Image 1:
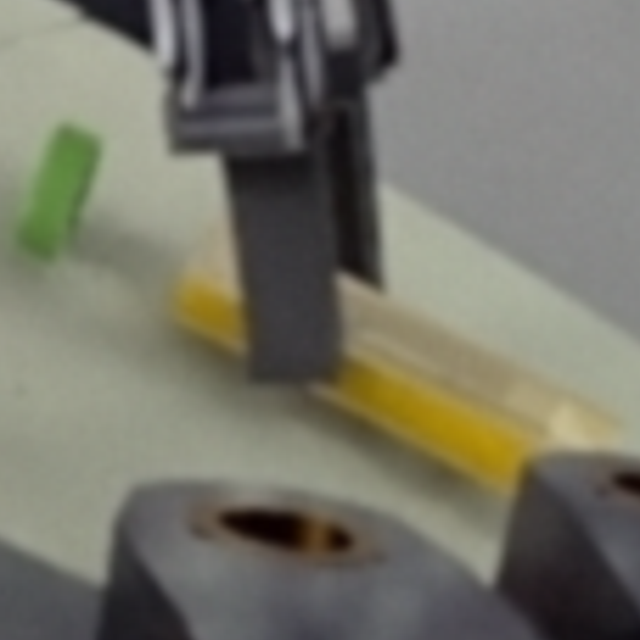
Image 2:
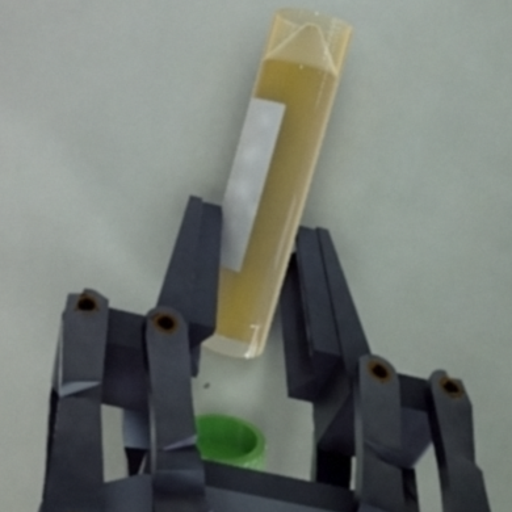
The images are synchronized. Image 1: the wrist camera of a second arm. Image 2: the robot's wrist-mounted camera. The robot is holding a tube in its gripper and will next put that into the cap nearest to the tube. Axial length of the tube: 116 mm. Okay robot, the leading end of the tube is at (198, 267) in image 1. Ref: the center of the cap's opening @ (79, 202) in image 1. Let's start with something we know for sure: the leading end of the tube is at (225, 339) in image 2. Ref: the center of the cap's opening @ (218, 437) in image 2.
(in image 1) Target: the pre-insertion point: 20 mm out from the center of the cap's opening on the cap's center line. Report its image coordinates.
(149, 235)

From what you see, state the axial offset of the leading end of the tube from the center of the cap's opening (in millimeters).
34.7 mm

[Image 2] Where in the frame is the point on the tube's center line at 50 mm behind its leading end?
(262, 206)

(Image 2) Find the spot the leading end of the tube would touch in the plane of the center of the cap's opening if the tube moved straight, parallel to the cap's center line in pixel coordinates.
(219, 434)

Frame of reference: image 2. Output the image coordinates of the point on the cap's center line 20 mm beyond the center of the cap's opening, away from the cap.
(221, 382)

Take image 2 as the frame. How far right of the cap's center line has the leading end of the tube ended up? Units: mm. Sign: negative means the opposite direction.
0.5

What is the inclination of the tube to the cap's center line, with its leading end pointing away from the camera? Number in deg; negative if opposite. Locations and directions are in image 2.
3.3

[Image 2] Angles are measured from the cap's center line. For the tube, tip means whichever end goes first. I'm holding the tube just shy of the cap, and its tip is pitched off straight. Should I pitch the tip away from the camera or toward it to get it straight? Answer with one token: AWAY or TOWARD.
TOWARD

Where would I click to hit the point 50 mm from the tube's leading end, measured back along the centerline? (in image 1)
(372, 353)

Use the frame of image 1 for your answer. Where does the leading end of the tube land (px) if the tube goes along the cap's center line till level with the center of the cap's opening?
(76, 209)

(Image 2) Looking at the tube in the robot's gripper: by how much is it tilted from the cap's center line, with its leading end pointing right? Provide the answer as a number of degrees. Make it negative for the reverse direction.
-11.4

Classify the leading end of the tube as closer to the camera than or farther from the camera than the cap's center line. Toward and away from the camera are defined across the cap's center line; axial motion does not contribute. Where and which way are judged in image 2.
Farther

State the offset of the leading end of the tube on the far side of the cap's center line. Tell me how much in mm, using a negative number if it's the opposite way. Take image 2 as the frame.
1.9
